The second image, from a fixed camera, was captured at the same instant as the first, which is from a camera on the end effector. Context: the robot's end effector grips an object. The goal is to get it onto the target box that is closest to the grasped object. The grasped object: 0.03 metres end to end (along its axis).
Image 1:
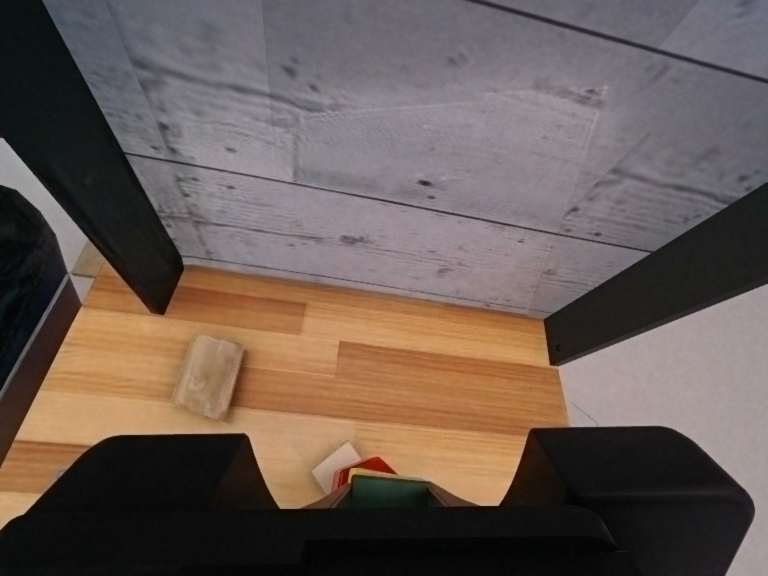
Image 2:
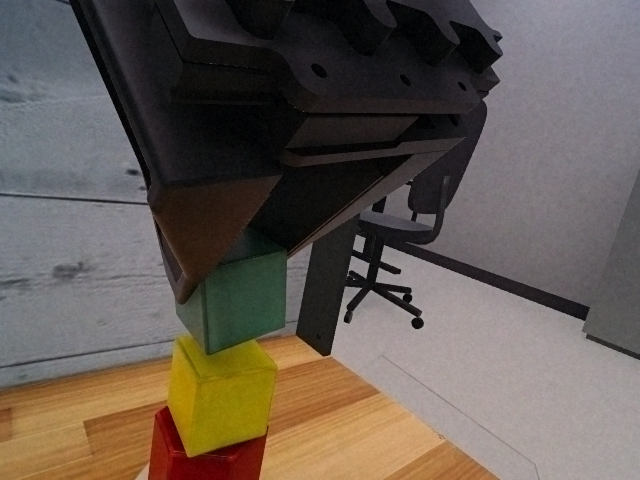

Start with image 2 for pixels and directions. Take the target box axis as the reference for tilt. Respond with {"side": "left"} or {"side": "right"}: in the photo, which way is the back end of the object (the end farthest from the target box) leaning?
{"side": "left"}
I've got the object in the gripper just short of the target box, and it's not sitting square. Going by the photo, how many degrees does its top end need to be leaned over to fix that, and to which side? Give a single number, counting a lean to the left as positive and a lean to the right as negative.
-9°
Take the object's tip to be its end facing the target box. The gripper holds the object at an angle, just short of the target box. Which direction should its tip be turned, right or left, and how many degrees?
Left, 9 degrees
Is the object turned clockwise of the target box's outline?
No.
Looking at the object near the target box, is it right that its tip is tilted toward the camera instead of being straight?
No
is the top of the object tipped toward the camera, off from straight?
yes
